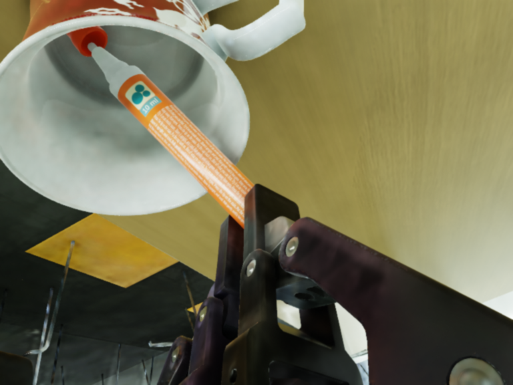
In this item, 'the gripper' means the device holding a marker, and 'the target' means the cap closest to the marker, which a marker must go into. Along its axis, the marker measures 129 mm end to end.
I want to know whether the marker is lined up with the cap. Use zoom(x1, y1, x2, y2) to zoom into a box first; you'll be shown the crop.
zoom(40, 0, 140, 100)
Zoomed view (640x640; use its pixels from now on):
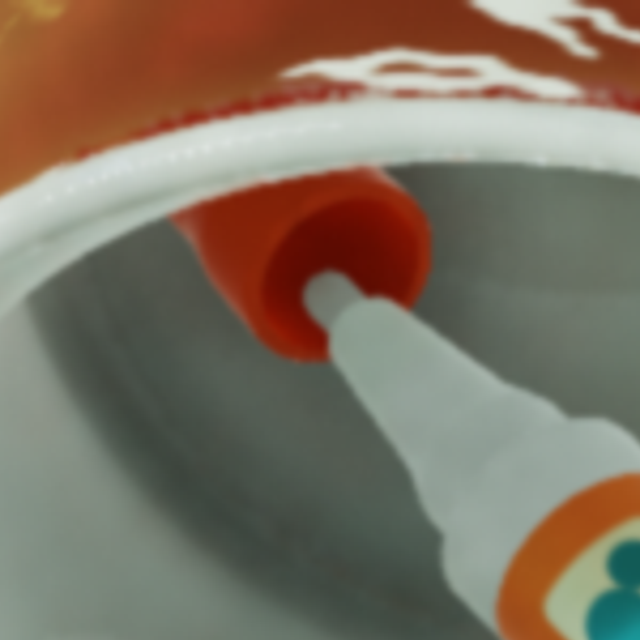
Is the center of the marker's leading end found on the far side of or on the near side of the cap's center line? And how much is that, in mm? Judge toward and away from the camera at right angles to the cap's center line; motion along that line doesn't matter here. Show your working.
Leading end at (320, 287), cap at (342, 275)
Gap along the axis ≈ 1.6 mm
Pushed straight in, it lands at (306, 272)
Its miss has a component of 26.3 px to the near side
Scale that way ≈ 10.37 px/mm
Offset = 26.3 / 10.37 = 2.5 mm
Answer: Near side, 2.5 mm
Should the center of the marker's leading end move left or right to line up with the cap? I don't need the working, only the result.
Right
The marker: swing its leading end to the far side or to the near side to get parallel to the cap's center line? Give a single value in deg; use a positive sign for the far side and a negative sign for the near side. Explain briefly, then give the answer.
Leading end at (320, 287)
30 mm back along its center line: (593, 565)
If it were straight, that would be at (599, 572)
The difference has a component of 8.5 px to the near side
At about 7.99 px/mm, that's 8.5 / 7.99 = 1.1 mm
Its back end leans asin(1.1 / 30) = 2° that way, so its leading end points to the far side
Answer: -2
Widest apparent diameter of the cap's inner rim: 174 px
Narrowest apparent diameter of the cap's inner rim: 130 px
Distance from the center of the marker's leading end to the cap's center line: 3.1 mm
